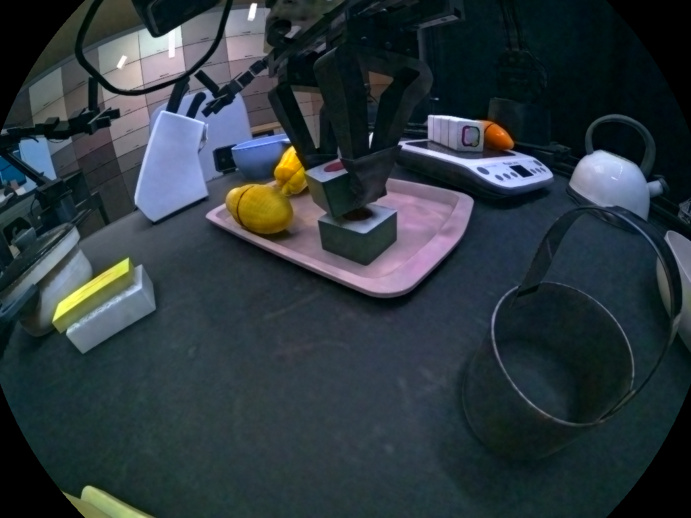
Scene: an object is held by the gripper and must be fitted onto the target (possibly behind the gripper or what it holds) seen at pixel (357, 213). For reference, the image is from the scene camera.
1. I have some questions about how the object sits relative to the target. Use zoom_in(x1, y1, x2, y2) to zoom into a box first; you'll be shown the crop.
zoom_in(260, 130, 400, 270)
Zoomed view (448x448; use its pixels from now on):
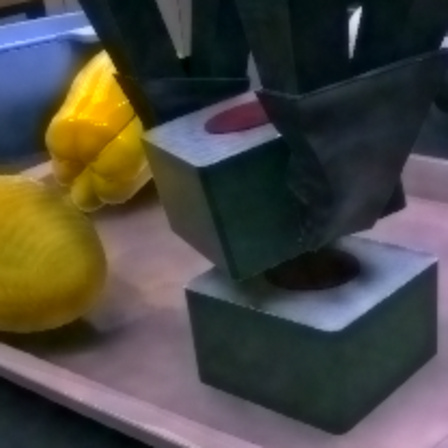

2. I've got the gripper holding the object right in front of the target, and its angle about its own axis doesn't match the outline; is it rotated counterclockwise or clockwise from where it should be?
It's rotated 25° clockwise from where it should be.

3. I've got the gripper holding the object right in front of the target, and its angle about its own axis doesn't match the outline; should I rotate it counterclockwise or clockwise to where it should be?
Rotate it 25° counterclockwise.

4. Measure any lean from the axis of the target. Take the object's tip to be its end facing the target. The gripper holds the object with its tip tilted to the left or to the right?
The tip is tilted to the right.

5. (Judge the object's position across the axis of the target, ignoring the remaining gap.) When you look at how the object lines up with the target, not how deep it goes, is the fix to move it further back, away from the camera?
No

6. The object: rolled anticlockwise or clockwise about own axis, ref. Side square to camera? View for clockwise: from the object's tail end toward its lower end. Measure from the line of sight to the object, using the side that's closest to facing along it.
Anticlockwise

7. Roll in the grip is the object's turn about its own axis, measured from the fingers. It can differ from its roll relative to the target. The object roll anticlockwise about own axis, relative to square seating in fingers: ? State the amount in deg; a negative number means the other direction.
-7
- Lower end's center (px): [282, 219]
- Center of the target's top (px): [312, 266]
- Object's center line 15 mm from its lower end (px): [262, 147]
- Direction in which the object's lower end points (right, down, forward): [0.25, 0.78, 0.57]
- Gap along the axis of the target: 7.7 mm
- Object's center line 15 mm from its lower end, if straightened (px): [275, 145]
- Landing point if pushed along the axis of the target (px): [286, 255]
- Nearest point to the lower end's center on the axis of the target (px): [309, 229]
